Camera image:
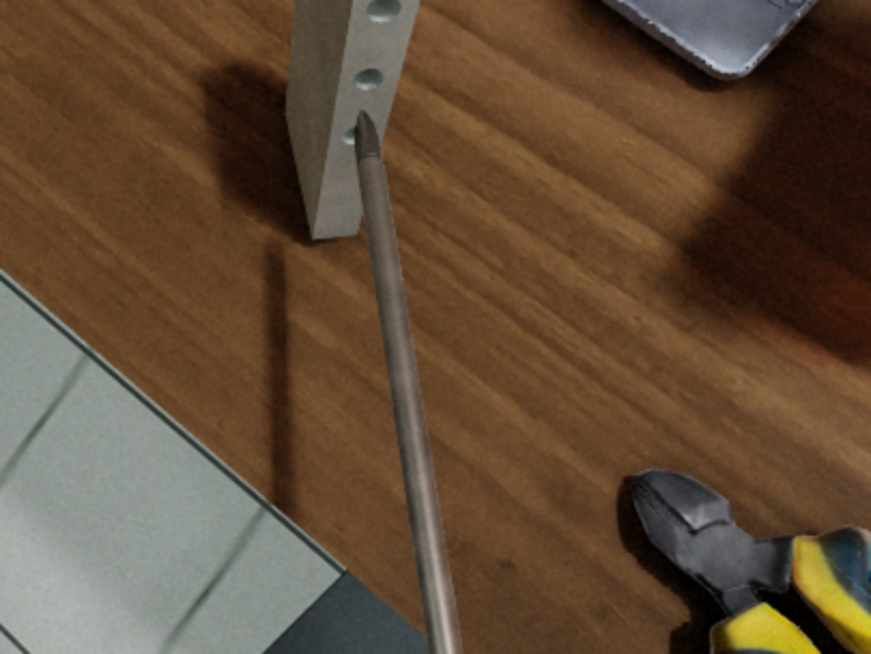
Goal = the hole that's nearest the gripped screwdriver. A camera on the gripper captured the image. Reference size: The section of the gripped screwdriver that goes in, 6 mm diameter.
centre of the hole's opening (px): (368, 79)
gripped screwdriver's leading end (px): (361, 111)
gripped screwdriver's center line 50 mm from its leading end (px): (391, 308)
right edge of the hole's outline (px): (384, 75)
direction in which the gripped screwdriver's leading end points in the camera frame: [-0.16, -0.93, 0.32]
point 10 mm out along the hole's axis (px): (378, 120)
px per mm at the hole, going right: 4.6
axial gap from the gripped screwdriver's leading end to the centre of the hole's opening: 6.0 mm
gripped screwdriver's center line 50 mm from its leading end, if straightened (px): (410, 325)
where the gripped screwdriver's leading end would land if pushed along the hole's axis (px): (356, 86)
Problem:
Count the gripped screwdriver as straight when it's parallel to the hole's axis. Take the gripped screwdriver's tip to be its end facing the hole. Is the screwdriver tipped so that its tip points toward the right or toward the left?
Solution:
Its tip points toward the right.
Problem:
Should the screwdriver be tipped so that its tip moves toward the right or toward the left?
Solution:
Its tip should move toward the left.
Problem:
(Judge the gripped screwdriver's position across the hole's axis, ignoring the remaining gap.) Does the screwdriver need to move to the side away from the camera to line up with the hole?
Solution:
No
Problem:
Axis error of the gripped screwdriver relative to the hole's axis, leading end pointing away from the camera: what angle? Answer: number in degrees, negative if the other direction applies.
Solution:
11
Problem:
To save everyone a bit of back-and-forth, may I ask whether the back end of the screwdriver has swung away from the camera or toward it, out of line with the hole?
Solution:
Toward
